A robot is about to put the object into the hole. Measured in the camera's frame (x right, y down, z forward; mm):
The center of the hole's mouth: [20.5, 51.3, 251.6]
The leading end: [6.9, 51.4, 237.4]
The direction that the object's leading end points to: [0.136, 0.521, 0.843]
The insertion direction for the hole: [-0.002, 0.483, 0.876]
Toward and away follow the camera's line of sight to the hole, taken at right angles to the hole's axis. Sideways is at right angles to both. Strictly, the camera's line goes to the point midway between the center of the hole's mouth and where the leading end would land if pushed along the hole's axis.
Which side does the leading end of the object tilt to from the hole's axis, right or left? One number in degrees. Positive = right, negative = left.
+8
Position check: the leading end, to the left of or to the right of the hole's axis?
left
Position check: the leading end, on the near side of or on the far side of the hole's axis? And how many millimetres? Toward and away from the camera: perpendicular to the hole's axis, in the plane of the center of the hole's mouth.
near side, 9.4 mm
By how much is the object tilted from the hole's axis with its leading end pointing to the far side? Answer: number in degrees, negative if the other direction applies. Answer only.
-1
